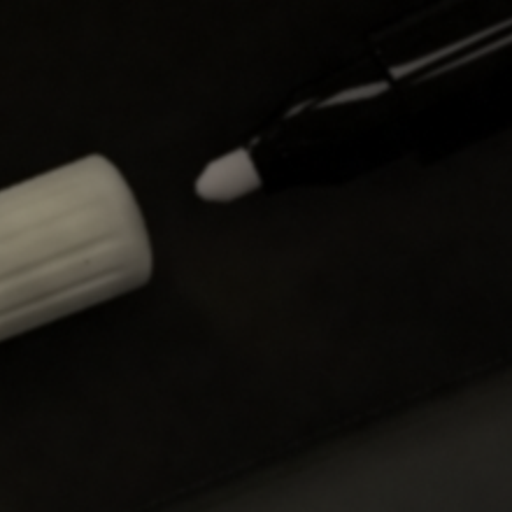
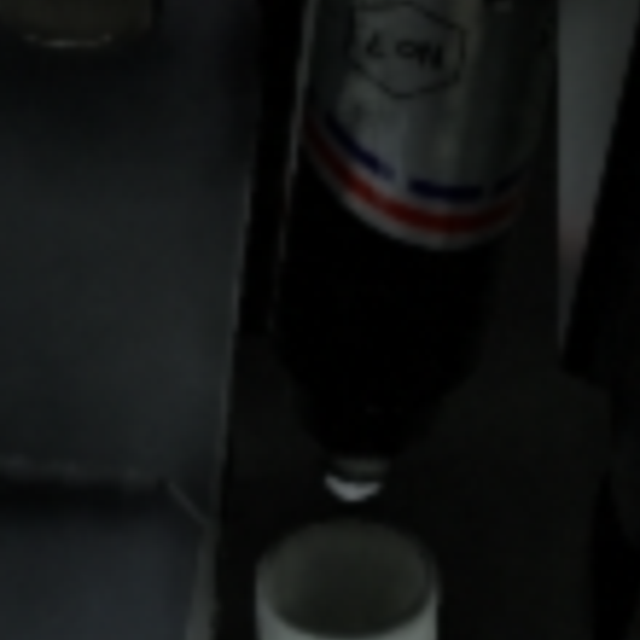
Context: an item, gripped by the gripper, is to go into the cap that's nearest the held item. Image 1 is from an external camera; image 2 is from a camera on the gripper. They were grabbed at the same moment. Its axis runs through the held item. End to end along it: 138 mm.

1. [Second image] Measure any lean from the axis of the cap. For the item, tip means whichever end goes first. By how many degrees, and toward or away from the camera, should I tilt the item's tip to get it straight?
15.1 degrees, toward the camera.
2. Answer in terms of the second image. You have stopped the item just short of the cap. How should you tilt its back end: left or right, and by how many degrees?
Left, 4.9°
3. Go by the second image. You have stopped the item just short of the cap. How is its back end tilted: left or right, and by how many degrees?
Right, 4.9°
